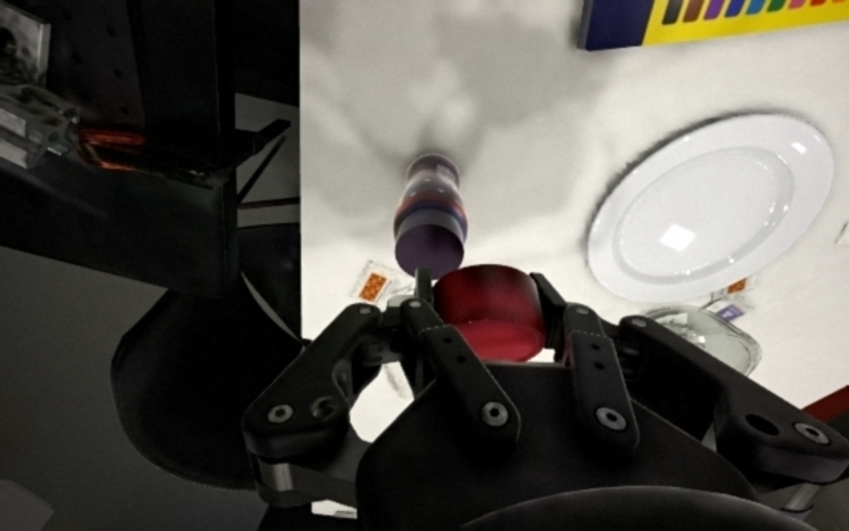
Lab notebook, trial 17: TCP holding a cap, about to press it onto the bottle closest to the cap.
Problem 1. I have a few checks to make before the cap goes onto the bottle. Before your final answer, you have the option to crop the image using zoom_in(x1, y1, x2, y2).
zoom_in(340, 180, 610, 450)
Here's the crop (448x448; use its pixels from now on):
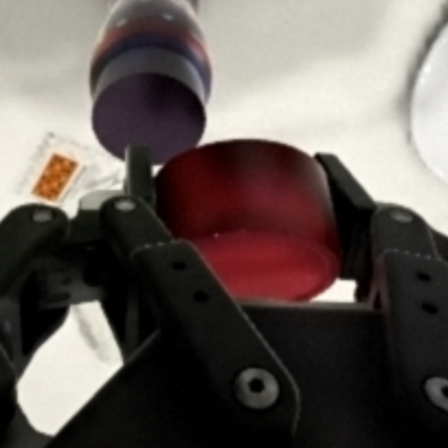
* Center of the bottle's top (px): (148,123)
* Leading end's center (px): (235,193)
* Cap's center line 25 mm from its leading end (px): (241,270)
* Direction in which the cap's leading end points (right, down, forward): [0.05, -0.77, 0.64]
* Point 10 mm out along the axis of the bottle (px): (148,140)
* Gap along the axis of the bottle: 39.7 mm
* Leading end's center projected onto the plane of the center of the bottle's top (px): (223,115)
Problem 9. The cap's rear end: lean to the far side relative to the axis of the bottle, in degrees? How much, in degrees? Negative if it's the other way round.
12
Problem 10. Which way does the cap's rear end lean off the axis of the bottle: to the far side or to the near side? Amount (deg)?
Far side, 12°
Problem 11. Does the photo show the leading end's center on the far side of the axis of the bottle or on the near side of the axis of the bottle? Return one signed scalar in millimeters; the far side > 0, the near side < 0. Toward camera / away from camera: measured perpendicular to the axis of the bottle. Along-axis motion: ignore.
-1.2
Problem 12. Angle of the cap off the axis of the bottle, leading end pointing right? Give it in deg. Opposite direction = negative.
2
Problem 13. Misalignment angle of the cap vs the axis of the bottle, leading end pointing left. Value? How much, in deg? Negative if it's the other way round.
-2
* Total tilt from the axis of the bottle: 12°
